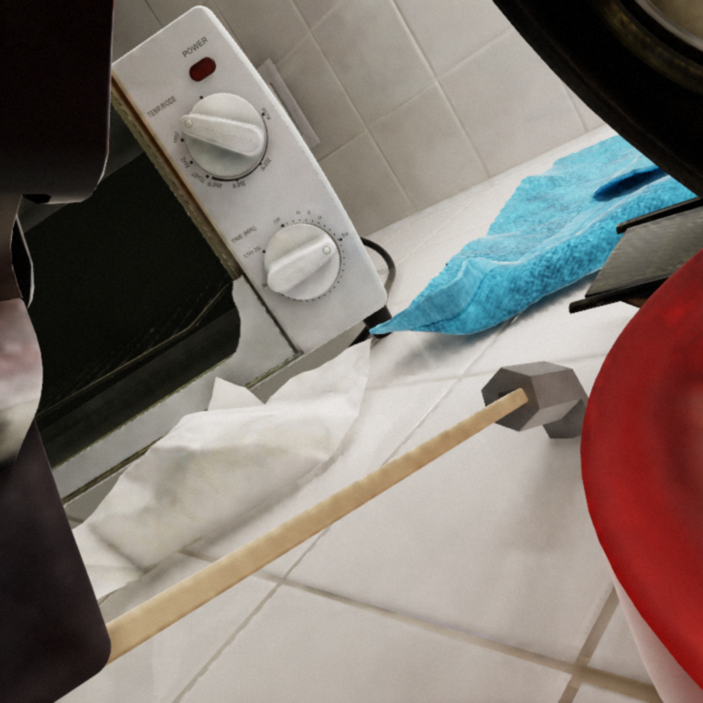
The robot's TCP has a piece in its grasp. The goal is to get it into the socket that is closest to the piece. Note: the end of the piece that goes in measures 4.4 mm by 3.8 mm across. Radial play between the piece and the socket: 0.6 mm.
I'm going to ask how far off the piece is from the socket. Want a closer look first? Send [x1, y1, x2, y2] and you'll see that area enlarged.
[440, 310, 580, 450]
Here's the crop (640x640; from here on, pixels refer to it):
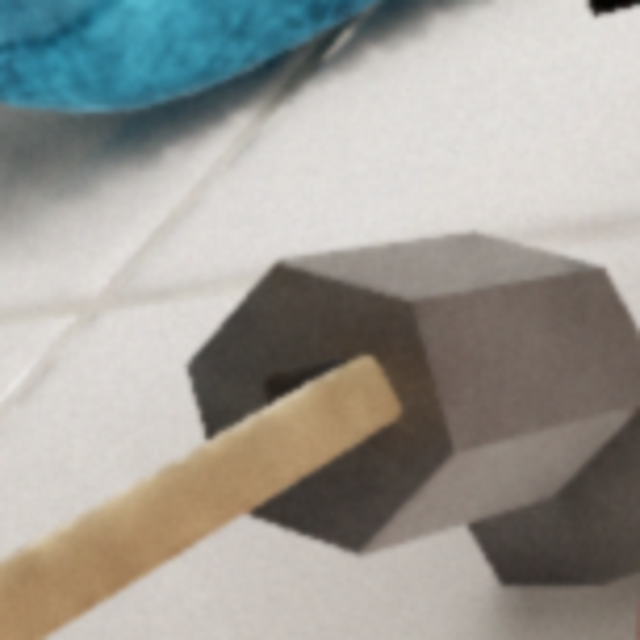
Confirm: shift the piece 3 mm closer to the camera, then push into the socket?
No. That move goes the wrong way. Swing the piece's back end 9 degrees up in the image, pivoting on its leading end. Turn it 9 degrees clockwise, as seen from its back end. Move the piece 3 mm farther from the camera. Then slide it straight in.
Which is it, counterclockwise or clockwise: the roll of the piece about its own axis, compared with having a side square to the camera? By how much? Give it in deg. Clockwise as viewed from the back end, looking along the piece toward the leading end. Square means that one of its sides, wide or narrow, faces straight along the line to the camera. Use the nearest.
5 degrees clockwise
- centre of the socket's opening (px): [315, 407]
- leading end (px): [355, 398]
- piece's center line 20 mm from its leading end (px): [188, 499]
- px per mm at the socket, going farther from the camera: 16.2
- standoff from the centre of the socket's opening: 1 mm
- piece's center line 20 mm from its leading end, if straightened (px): [169, 440]
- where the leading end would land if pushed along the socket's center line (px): [365, 396]
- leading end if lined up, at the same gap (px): [305, 409]
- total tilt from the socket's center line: 9 degrees
